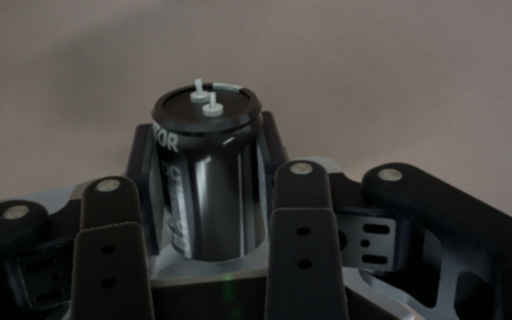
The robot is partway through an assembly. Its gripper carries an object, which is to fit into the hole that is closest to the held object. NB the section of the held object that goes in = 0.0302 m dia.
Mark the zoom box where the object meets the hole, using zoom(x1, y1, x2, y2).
zoom(90, 0, 400, 310)
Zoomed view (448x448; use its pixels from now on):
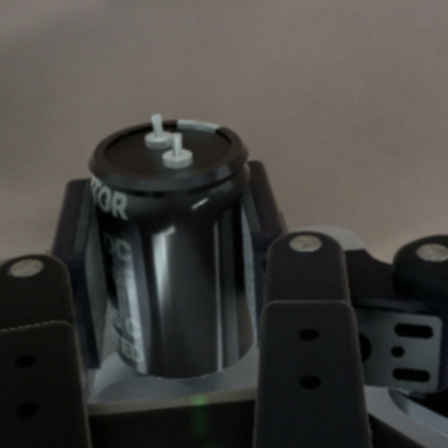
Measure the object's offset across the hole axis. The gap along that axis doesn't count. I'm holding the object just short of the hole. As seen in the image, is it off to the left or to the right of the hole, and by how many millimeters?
To the right, 2 mm
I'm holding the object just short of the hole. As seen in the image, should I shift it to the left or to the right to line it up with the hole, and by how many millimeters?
To the left, 2 mm
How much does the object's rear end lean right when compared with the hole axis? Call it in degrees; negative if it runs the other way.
-15
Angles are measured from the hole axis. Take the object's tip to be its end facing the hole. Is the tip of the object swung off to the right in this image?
Yes.
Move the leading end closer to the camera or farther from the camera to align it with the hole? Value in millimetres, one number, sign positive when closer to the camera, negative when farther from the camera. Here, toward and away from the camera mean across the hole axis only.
0
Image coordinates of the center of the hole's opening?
(164,389)
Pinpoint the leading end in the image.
(185,337)
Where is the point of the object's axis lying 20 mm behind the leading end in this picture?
(178,257)
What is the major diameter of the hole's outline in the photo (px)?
140
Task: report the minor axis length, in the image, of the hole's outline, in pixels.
94
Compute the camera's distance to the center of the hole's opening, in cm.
18.6 cm
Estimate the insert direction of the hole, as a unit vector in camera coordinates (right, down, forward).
[-0.22, 0.84, 0.49]
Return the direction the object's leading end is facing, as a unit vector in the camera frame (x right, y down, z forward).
[0.04, 0.87, 0.49]
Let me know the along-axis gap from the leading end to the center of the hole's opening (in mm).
15
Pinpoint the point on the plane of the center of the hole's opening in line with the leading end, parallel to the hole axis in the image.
(172,390)
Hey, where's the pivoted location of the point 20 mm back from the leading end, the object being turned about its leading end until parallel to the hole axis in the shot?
(204,259)
